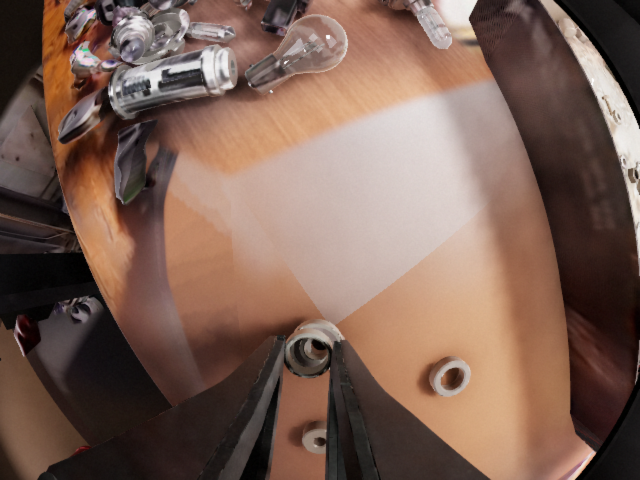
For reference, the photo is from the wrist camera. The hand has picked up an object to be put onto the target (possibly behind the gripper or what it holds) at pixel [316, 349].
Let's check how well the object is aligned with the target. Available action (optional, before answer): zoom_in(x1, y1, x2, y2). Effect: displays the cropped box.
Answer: zoom_in(240, 260, 380, 400)
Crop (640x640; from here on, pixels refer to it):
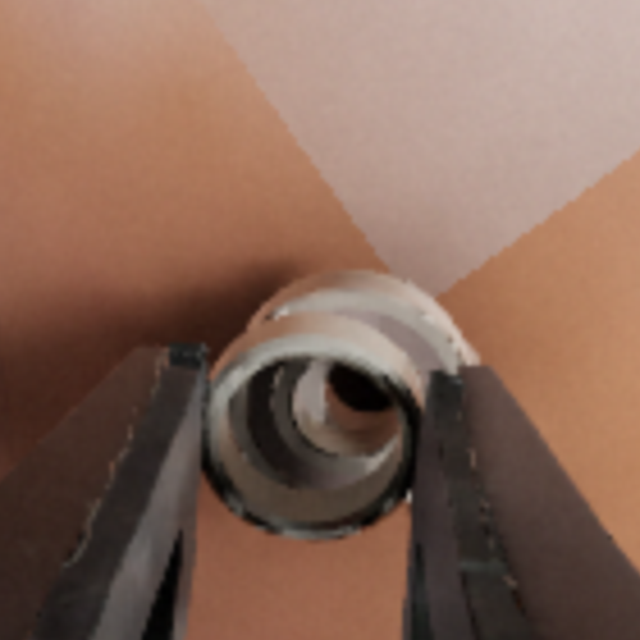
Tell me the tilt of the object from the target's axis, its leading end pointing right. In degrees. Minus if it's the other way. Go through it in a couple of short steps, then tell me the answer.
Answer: Leading end at (313, 411)
10 mm back along its center line: (307, 460)
If it were straight, that would be at (307, 459)
The difference has a component of 0.2 px right
At about 13.7 px/mm, that's 0.2 / 13.7 = 0.0 mm
Its back end leans asin(0.0 / 10) = 0° that way
Final answer: 0
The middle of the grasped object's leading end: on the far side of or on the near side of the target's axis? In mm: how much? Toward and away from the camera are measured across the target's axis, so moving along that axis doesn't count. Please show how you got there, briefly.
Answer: Leading end at (313, 411), target at (349, 407)
Gap along the axis ≈ 7.0 mm
Pushed straight on, it lands at (317, 382)
Its miss has a component of 22.5 px to the near side
Scale that way ≈ 10.65 px/mm
Offset = 22.5 / 10.65 = 2.1 mm
Final answer: Near side, 2.1 mm
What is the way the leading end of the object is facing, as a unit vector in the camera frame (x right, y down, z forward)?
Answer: [0.01, 0.01, 1.00]
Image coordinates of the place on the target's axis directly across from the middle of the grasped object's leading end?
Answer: (347, 438)
